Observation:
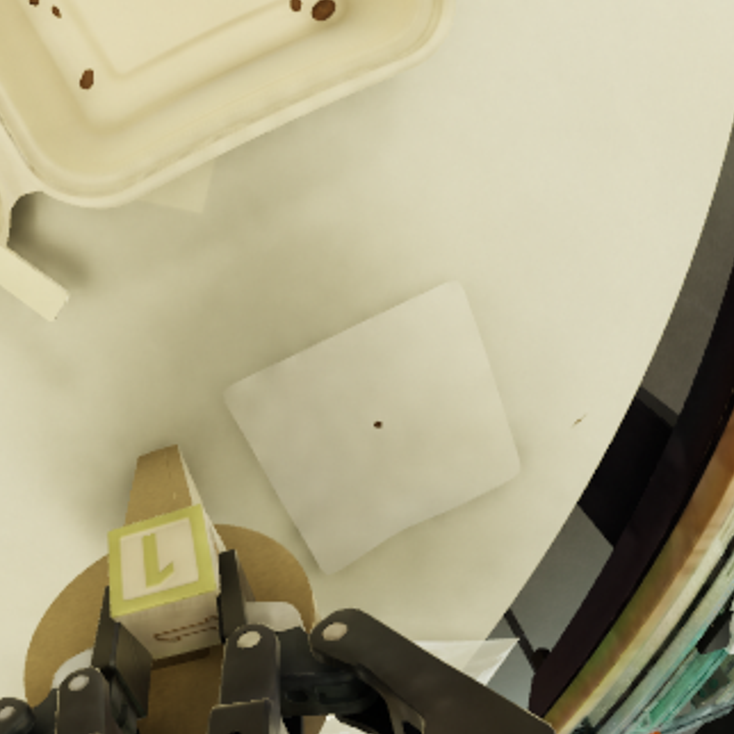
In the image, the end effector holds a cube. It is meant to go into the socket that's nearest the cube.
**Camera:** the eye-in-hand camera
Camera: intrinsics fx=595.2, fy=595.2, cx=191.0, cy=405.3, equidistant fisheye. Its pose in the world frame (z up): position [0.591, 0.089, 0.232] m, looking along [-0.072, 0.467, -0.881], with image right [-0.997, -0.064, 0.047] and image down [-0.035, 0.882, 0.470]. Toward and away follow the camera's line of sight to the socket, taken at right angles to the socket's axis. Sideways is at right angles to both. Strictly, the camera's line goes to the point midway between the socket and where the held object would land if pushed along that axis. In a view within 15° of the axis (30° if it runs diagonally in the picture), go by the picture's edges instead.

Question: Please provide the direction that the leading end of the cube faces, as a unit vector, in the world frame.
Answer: [-0.38, 0.90, -0.19]
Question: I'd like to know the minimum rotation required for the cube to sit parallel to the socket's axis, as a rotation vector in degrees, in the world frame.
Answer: [10, 4, 0]
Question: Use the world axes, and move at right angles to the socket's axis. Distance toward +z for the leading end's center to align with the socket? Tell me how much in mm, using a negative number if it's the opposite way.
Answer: 1.3
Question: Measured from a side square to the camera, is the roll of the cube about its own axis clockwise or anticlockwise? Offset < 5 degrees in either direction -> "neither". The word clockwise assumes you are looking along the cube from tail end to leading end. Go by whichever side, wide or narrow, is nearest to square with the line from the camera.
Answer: Clockwise
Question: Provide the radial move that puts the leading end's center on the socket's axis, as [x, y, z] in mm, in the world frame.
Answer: [12.0, 5.1, 1.3]
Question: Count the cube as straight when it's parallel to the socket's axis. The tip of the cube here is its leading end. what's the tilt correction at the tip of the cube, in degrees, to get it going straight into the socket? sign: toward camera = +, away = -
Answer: +10.6°
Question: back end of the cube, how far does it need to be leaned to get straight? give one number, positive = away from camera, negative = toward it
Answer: +10.6°
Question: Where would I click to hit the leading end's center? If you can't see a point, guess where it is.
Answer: (193, 608)
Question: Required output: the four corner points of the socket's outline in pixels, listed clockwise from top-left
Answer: (115, 603), (202, 580), (210, 656), (111, 679)
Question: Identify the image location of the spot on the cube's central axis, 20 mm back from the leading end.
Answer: (171, 575)
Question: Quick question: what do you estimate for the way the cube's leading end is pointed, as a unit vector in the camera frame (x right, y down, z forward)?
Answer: [0.31, 0.72, 0.62]
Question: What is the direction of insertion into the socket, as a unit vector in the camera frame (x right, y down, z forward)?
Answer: [0.33, 0.83, 0.46]
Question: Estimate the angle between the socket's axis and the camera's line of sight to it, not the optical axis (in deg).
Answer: 44.8
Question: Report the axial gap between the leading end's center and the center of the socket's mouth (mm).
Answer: 3.9
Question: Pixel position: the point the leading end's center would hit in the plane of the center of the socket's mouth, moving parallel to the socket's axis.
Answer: (197, 615)
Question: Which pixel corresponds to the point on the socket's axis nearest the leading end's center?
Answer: (154, 621)
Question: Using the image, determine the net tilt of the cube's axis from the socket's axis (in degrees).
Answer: 11.2
